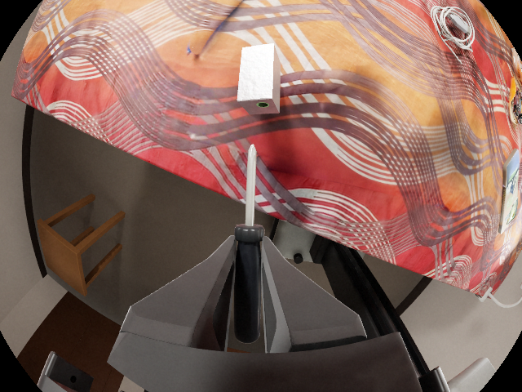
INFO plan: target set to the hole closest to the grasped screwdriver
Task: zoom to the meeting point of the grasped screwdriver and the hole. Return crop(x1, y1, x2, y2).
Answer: crop(180, 70, 310, 200)
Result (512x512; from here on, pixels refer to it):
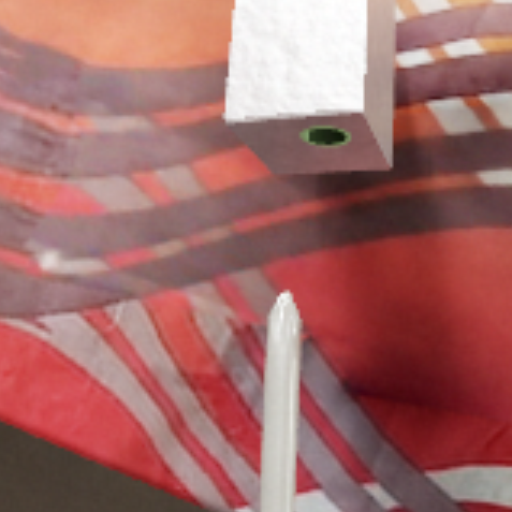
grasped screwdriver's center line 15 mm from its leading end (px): (281, 398)
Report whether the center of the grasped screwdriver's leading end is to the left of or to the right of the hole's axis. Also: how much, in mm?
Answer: 4.5 mm left
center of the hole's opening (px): (325, 136)
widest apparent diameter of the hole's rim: 41 px
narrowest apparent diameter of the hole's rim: 16 px
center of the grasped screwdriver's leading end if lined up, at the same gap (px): (318, 288)
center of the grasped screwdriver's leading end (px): (286, 292)
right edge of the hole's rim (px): (346, 137)
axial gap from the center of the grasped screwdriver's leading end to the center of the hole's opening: 22.7 mm
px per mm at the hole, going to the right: 7.1
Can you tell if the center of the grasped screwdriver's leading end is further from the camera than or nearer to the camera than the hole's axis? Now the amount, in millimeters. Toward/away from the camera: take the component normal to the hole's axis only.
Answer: 3.5 mm further
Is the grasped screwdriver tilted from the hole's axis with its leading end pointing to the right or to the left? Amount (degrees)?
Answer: 0 degrees
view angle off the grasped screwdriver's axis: 78 degrees
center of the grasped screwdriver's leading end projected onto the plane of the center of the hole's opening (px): (294, 144)
